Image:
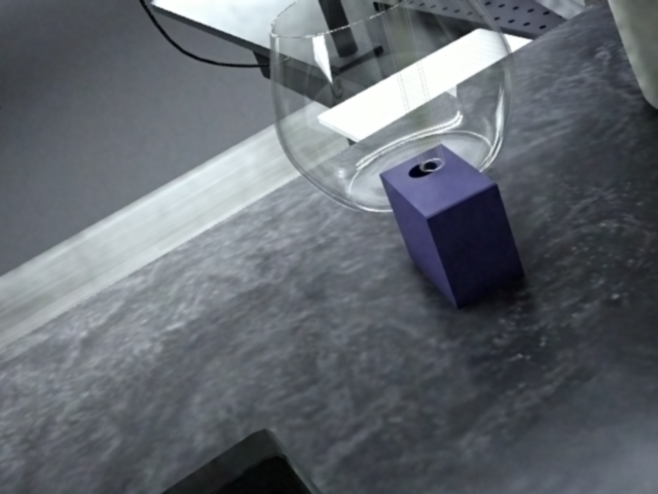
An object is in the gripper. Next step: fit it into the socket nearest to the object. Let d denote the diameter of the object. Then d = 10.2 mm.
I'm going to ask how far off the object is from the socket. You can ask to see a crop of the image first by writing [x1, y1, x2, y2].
[390, 80, 500, 190]
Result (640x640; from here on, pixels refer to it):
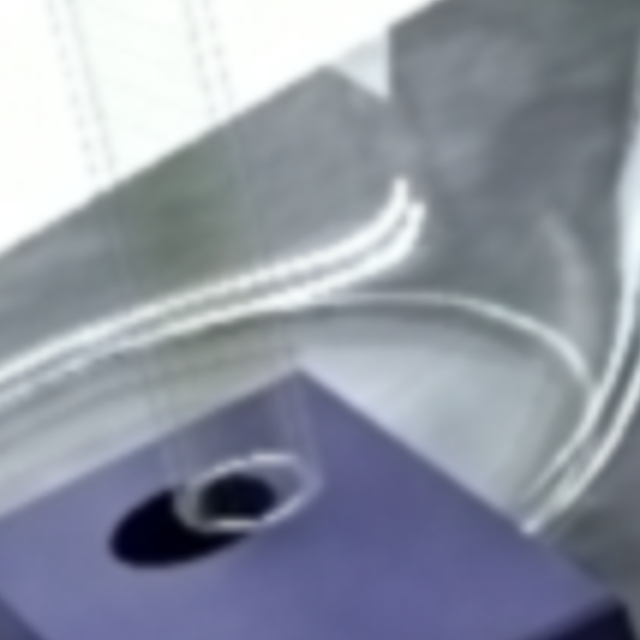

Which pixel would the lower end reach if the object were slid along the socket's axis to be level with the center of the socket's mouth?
[255, 512]

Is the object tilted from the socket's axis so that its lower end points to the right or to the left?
Left

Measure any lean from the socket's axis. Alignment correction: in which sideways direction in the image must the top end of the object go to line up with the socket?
Left

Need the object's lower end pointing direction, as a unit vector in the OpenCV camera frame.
[0.27, 0.81, 0.53]

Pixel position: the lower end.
[249, 496]

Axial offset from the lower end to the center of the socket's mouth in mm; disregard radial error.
1 mm

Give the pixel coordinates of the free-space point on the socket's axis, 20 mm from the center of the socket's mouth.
[105, 271]

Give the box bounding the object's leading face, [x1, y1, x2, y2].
[178, 457, 322, 535]

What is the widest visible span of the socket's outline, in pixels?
174 px

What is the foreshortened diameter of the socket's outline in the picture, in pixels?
76 px

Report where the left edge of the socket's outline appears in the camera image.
[110, 549]

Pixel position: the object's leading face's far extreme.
[238, 463]

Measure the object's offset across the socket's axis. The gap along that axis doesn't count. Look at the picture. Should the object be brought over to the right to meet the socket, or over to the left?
left

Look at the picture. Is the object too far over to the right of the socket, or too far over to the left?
right

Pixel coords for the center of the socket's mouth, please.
[192, 520]

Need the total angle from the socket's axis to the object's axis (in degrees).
5°
